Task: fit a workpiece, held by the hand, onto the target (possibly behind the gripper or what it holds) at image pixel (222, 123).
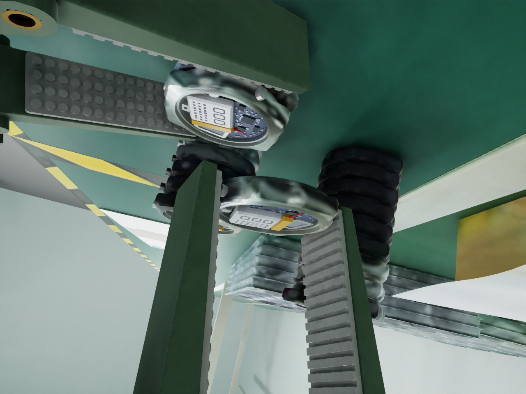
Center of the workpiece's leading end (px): (272, 196)
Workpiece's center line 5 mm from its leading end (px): (270, 209)
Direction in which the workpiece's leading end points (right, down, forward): [0.12, -0.94, 0.31]
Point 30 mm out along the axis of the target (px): (202, 194)
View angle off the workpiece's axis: 71.6°
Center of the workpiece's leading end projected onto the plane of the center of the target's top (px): (285, 137)
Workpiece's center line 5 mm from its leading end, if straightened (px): (269, 209)
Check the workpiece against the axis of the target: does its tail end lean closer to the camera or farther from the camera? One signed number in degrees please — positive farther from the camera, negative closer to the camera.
-0.8
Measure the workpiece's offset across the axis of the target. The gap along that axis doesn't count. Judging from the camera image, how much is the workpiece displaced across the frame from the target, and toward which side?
25 mm toward the right
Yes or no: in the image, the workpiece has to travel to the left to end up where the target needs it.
Yes
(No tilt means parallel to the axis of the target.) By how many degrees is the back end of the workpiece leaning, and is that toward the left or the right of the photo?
5.5°, toward the right.
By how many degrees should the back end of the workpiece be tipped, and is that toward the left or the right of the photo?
5.5°, toward the left.
